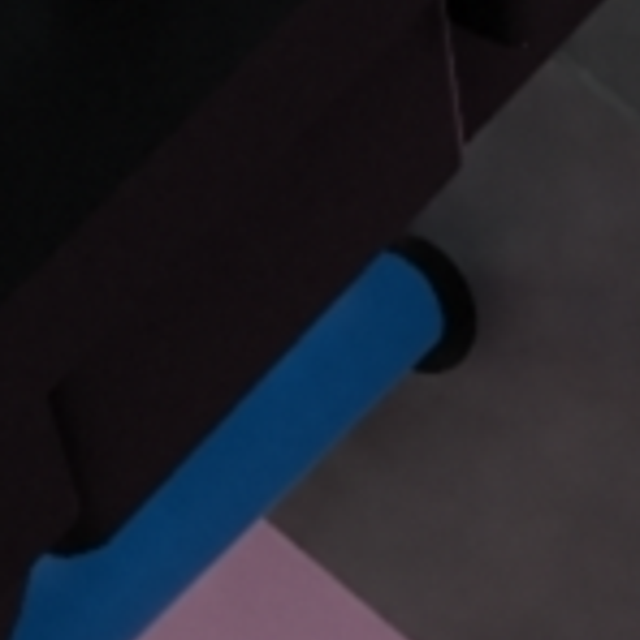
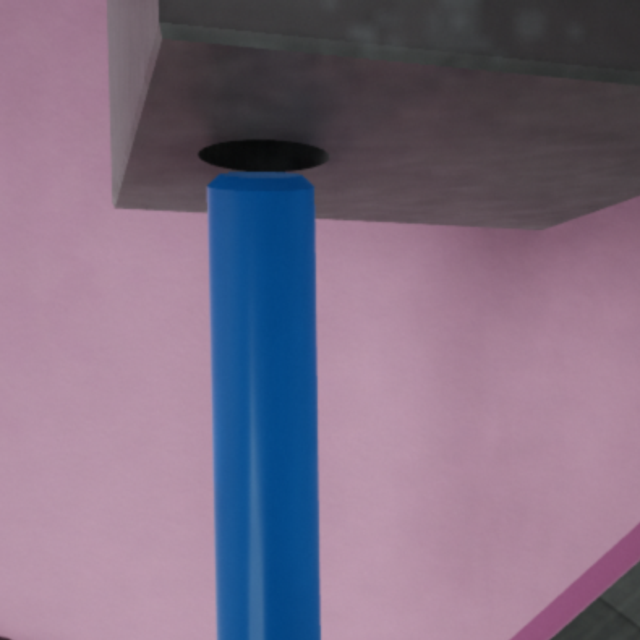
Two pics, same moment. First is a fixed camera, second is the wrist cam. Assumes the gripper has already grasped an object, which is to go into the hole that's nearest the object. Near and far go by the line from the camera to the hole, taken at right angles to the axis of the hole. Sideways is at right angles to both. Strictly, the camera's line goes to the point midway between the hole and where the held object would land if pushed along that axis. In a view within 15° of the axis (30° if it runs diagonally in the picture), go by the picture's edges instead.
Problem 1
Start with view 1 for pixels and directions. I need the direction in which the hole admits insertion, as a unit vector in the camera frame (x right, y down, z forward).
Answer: [0.54, -0.40, 0.74]
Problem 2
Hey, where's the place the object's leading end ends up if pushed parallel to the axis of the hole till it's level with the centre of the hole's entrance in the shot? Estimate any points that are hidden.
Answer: (416, 281)
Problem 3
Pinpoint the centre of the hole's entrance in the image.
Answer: (414, 303)
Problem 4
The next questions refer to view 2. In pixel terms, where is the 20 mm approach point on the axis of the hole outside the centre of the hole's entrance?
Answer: (266, 429)
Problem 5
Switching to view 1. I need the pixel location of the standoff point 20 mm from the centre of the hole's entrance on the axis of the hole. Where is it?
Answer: (223, 420)
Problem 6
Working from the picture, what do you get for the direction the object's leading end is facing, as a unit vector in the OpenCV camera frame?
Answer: [0.58, -0.61, 0.54]
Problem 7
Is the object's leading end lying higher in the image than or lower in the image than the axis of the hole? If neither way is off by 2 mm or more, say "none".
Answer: none
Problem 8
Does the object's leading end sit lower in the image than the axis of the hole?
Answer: no
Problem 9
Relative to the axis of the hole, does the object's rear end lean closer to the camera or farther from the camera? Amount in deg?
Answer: farther, 13°
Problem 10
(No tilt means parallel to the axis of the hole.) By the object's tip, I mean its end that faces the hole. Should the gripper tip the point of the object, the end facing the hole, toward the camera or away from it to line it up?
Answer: Away from it
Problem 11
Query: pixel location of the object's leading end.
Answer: (401, 290)
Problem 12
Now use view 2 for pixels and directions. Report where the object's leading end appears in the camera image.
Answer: (260, 174)
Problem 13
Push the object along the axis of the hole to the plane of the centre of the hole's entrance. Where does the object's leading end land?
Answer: (260, 151)
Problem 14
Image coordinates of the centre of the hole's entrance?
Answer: (264, 156)
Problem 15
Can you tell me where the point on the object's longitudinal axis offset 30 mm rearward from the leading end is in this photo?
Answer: (267, 550)
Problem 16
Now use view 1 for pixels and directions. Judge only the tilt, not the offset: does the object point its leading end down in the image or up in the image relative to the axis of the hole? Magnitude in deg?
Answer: up, 10°
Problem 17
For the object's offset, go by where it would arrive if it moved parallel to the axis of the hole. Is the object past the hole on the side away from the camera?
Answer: No
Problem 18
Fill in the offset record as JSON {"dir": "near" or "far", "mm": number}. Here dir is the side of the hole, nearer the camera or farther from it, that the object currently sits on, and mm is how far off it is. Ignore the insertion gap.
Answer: {"dir": "near", "mm": 1.1}
